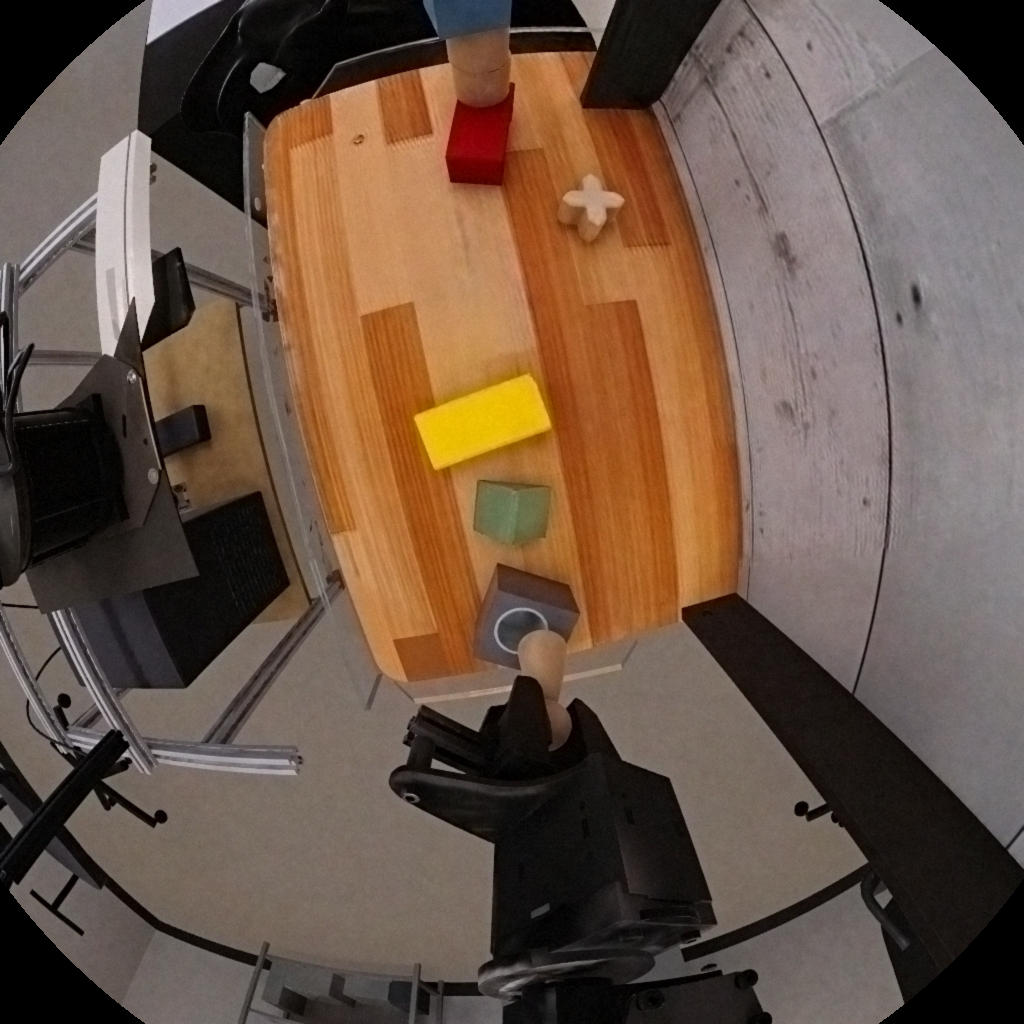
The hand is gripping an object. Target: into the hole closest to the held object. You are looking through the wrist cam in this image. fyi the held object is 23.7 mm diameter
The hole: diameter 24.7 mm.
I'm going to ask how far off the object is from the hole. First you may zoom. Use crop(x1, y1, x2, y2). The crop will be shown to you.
crop(460, 560, 610, 710)
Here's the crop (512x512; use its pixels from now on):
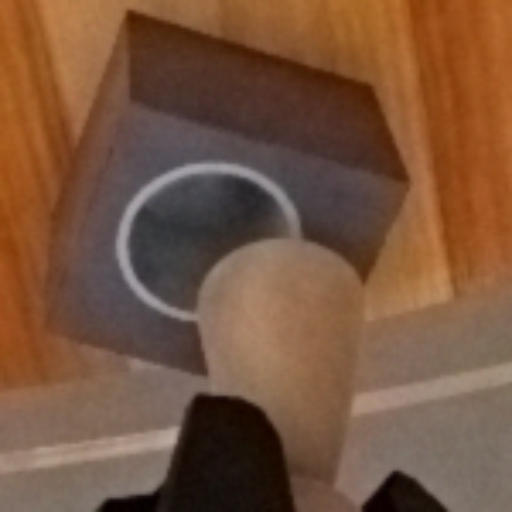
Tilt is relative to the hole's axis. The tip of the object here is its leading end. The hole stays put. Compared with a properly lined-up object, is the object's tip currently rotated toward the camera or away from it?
The tip is rotated 3.0° toward the camera.
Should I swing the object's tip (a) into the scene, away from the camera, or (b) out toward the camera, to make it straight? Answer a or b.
a
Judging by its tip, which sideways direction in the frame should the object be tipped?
Left
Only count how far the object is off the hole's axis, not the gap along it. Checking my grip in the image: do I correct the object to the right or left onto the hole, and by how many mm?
Left, 9 mm
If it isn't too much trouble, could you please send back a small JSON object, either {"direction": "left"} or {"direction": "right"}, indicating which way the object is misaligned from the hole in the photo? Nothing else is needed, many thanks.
{"direction": "right"}
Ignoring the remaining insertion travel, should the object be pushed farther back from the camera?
No.
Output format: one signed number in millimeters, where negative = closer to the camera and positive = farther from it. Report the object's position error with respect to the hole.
2
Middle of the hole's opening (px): x=209, y=244
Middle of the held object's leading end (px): x=281, y=308
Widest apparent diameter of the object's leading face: 170 px
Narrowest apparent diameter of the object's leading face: 135 px
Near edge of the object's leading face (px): x=271, y=238
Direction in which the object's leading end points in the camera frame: [0.04, -0.30, 0.95]
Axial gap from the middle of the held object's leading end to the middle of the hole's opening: 1.8 cm
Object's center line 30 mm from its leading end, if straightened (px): x=306, y=434
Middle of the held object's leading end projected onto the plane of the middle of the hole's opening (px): x=269, y=244
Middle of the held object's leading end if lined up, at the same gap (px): x=217, y=308
